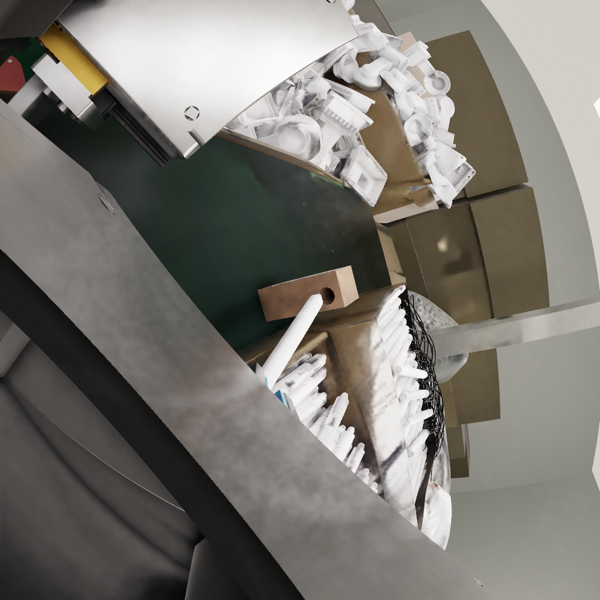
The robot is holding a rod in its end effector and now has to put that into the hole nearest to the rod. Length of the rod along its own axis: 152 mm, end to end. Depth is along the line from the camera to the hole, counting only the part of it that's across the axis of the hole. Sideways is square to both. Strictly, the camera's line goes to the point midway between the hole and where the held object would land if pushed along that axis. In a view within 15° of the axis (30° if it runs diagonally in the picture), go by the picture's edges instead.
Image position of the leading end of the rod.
(318, 296)

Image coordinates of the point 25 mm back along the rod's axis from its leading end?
(309, 311)

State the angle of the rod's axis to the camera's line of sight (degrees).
30

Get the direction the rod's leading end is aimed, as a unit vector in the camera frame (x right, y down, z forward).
[0.32, -0.43, 0.85]

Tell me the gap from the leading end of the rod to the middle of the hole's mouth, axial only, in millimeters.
24.4

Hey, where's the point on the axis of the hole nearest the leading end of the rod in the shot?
(314, 302)

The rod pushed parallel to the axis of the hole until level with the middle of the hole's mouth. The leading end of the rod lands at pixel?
(330, 291)

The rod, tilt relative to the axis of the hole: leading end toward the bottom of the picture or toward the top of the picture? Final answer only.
up

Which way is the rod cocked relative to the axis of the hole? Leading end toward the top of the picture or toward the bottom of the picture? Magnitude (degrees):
15° up

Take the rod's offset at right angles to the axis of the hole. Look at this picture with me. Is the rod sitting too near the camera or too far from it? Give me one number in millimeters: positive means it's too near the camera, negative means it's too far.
+5.4 mm

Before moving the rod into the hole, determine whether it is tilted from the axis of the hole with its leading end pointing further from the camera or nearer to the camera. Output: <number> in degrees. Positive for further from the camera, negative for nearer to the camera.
1
